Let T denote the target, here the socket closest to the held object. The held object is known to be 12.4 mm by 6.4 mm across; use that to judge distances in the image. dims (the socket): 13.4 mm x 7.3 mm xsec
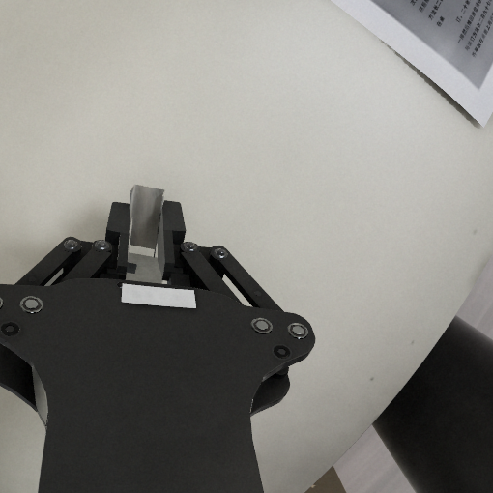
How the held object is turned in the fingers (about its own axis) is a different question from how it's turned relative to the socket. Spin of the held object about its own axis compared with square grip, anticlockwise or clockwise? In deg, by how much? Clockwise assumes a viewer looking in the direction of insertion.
clockwise, 10 degrees
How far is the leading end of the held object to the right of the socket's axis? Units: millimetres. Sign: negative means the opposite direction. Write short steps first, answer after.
Leading end at (140, 250), socket at (120, 265)
Gap along the axis ≈ 9.7 mm
Pushed straight in, it lands at (137, 269)
Its miss has a component of 18.0 px to the right
Scale that way ≈ 2.42 px/mm
Offset = 18.0 / 2.42 = 7.4 mm
Answer: 7.4
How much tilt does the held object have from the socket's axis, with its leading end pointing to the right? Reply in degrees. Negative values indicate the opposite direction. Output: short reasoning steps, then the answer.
Leading end at (140, 250)
20 mm back along its center line: (146, 207)
If it were straight, that would be at (146, 207)
The difference has a component of 0.1 px to the left
At about 2.61 px/mm, that's 0.1 / 2.61 = 0.0 mm
Its rear end leans asin(0.0 / 20) = 0° that way
Answer: 0
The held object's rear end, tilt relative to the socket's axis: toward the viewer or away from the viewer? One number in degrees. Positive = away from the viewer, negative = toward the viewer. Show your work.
If it were straight, the held object would be seen about 57° from end-on
It's seen about 56° from end-on
Its rear end leans 57 - 56 = 1° toward the viewer, so its leading end points away from the viewer
Answer: -1
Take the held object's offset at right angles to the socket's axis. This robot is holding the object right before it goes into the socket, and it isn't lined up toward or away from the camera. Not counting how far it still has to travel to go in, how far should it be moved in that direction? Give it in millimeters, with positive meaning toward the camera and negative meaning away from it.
-1.2 mm
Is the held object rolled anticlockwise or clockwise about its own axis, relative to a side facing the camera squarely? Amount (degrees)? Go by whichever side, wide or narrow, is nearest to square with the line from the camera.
clockwise, 6 degrees
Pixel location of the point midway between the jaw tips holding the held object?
(144, 214)
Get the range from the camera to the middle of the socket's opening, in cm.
18.6 cm
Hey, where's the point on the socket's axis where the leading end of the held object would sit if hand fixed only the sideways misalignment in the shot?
(122, 246)
